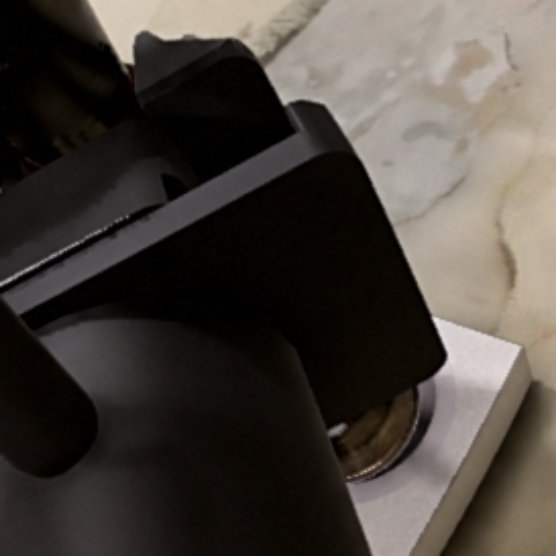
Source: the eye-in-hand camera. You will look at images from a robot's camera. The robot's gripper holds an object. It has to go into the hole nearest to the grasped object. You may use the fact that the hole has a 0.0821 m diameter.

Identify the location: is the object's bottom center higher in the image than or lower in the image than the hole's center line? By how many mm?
2.6 mm lower

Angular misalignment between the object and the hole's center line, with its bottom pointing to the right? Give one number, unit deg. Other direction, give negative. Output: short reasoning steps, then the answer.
Bottom at (339, 406)
50 mm back along its center line: (306, 370)
If it were straight, that would be at (303, 361)
The difference has a component of 1.9 px to the right
At about 2.28 px/mm, that's 1.9 / 2.28 = 0.8 mm
Its top leans asin(0.8 / 50) = 1° that way, so its bottom points to the left
Answer: -1

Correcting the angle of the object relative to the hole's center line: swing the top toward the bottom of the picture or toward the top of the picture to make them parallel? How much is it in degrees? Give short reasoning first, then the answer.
Bottom at (339, 406)
50 mm back along its center line: (306, 370)
If it were straight, that would be at (303, 361)
The difference has a component of 8.6 px toward the bottom of the picture
At about 2.05 px/mm, that's 8.6 / 2.05 = 4.2 mm
Its top leans asin(4.2 / 50) = 5° that way, so its bottom points toward the top of the picture
Answer: 5° up
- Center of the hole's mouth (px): (352, 404)
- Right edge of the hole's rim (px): (434, 381)
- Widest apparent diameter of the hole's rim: 171 px
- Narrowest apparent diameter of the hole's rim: 146 px
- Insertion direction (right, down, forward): [0.46, 0.61, 0.64]
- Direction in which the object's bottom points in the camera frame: [0.44, 0.56, 0.70]
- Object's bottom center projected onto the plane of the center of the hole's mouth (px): (343, 411)
